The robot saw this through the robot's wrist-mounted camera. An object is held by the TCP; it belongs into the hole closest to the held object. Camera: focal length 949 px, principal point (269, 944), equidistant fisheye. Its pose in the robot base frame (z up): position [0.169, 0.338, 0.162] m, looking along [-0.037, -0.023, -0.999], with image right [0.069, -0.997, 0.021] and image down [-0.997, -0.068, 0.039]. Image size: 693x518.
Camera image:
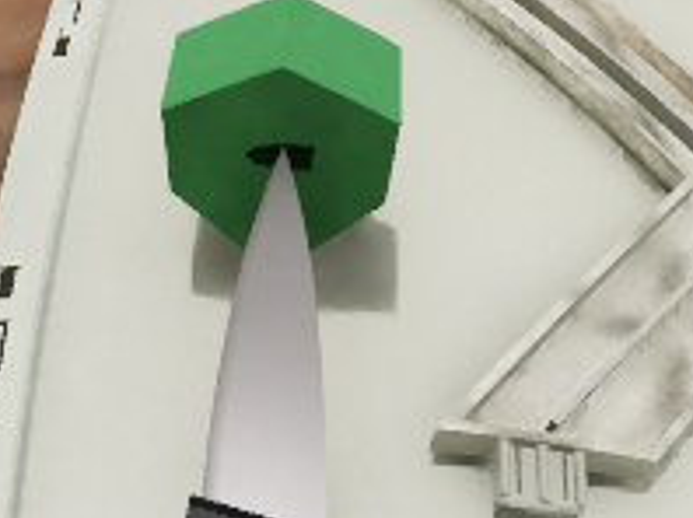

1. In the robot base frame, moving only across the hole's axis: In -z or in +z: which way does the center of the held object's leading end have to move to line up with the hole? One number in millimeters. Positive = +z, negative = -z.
-2.4

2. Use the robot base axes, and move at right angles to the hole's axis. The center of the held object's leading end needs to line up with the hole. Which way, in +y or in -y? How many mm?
+y, 0.6 mm

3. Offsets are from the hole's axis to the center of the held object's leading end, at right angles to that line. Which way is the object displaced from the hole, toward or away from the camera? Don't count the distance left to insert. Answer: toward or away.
toward

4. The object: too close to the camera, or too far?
Too close

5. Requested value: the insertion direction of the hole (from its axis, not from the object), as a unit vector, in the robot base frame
[1.00, 0.00, 0.00]

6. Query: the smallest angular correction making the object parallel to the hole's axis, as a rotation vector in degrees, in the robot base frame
[0, 0, -1]

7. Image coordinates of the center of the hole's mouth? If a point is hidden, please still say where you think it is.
(278, 156)

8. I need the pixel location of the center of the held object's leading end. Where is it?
(282, 148)

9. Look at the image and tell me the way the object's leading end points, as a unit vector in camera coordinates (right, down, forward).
[0.05, -1.00, -0.04]

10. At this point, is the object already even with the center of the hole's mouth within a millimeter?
Yes

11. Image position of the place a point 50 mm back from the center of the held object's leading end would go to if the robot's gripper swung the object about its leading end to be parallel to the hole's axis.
(258, 401)

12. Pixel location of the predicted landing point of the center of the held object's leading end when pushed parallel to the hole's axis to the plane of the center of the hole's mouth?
(283, 146)

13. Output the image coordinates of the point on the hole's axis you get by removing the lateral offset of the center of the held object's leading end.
(278, 158)

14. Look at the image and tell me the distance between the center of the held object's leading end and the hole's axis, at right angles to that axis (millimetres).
2.5 mm
